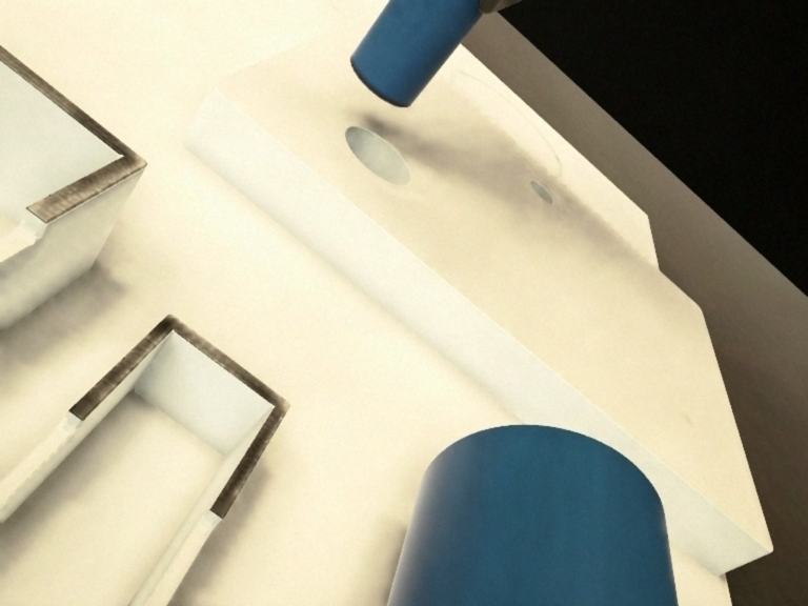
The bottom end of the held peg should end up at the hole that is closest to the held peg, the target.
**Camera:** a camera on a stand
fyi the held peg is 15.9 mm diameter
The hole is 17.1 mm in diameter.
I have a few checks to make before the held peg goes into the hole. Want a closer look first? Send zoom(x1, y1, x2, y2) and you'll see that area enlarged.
zoom(190, 0, 480, 290)
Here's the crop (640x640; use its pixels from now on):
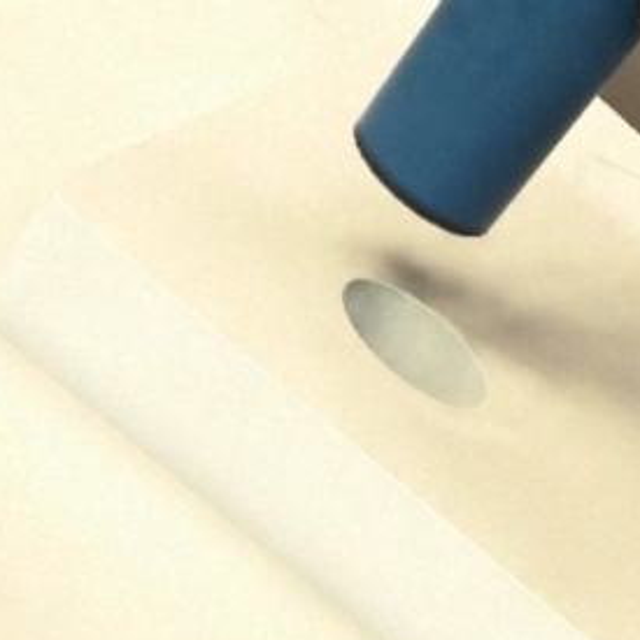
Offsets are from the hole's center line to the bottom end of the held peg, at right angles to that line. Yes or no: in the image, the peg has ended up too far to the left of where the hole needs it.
Yes
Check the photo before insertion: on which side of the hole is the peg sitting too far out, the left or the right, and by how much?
The left, 9 mm
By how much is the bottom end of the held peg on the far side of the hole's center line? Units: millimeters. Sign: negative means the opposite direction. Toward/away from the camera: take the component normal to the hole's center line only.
4
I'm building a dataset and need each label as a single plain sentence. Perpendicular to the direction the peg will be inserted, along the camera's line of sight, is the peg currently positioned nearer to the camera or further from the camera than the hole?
It is positioned further from the camera.
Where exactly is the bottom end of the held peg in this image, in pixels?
[420, 181]
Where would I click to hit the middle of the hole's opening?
[417, 341]
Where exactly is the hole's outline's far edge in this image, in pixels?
[436, 313]
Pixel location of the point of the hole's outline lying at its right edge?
[485, 397]
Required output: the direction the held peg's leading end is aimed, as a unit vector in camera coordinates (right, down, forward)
[-0.60, 0.59, 0.54]
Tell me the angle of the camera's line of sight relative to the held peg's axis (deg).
70
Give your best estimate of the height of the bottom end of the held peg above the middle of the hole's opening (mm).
11
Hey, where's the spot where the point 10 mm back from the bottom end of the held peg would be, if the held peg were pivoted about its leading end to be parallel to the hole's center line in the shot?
[483, 96]
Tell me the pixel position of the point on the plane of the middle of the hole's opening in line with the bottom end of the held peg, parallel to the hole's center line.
[355, 267]
